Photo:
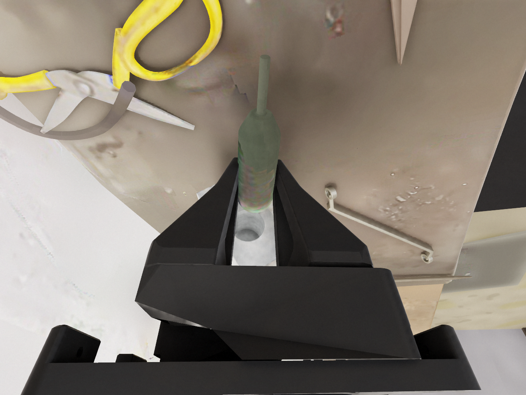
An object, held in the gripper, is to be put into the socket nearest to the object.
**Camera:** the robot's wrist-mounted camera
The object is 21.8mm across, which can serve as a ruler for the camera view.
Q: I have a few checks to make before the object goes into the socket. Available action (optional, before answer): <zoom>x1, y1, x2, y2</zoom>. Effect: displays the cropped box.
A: <zoom>170, 80, 410, 320</zoom>
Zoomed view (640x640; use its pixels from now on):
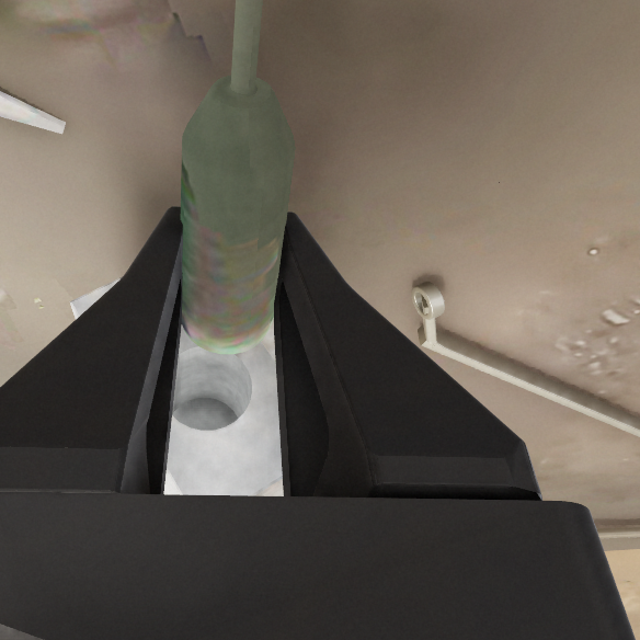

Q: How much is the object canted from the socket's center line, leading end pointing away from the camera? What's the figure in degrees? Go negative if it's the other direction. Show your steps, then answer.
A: Leading end at (225, 320)
50 mm back along its center line: (239, 138)
If it were straight, that would be at (240, 183)
The difference has a component of 49.8 px further from the camera
At about 4.57 px/mm, that's 49.8 / 4.57 = 10.9 mm
Its tail end leans asin(10.9 / 50) = 13° that way, so its leading end points nearer to the camera
Answer: -13

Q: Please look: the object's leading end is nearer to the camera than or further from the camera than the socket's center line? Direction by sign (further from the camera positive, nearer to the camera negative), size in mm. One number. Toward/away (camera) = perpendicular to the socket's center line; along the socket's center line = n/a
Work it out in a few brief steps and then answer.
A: Leading end at (225, 320), socket at (207, 386)
Gap along the axis ≈ 25.4 mm
Pushed straight in, it lands at (221, 364)
Its miss has a component of 23.6 px further from the camera
Scale that way ≈ 3.53 px/mm
Offset = 23.6 / 3.53 = 6.7 mm
Answer: 6.7

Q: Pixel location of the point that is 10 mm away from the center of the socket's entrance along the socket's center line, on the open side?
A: (208, 372)

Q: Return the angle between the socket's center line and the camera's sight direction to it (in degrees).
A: 21°

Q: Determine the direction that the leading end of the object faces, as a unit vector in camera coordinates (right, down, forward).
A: [-0.07, 0.65, 0.76]

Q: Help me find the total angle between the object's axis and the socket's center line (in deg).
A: 13°
